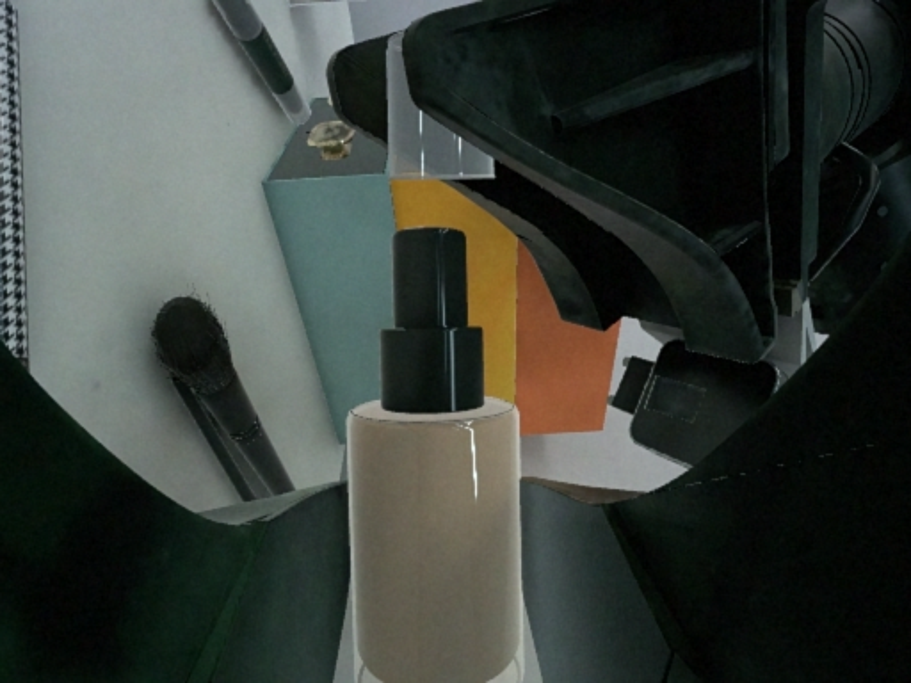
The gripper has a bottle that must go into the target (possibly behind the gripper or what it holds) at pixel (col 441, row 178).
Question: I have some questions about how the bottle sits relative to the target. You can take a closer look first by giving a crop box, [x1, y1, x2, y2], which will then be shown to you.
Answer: [170, 30, 630, 490]
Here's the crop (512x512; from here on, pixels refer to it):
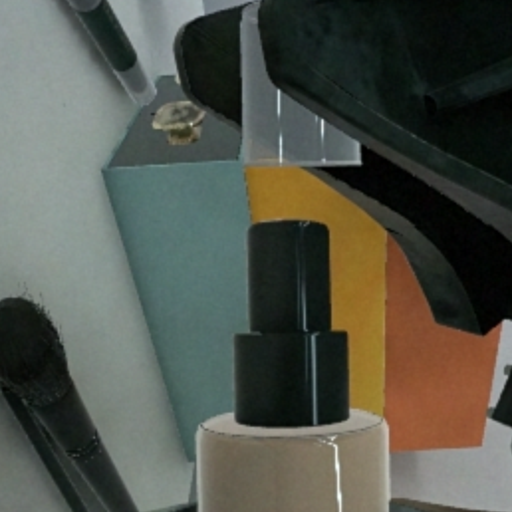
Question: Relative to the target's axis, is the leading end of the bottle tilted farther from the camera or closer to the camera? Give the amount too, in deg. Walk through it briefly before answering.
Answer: If it were straight, the bottle would be seen about 95° from end-on
It's seen about 81° from end-on
Its back end leans 95 - 81 = 14° closer to the camera, so its leading end points farther from the camera
=> farther, 14°
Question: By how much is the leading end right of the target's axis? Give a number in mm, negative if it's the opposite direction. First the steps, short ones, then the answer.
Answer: Leading end at (287, 224), target at (302, 165)
Gap along the axis ≈ 11.0 mm
Pushed straight in, it lands at (285, 165)
Its miss has a component of 16.2 px left
Scale that way ≈ 5.31 px/mm
Offset = 16.2 / 5.31 = 3.1 mm
=> -3.1
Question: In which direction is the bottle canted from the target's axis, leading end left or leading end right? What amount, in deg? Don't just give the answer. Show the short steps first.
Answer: Leading end at (287, 224)
50 mm back along its center line: (294, 481)
If it were straight, that would be at (293, 461)
The difference has a component of 0.6 px right
At about 4.87 px/mm, that's 0.6 / 4.87 = 0.1 mm
Its back end leans asin(0.1 / 50) = 0° that way
=> 0°
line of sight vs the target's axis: 90°
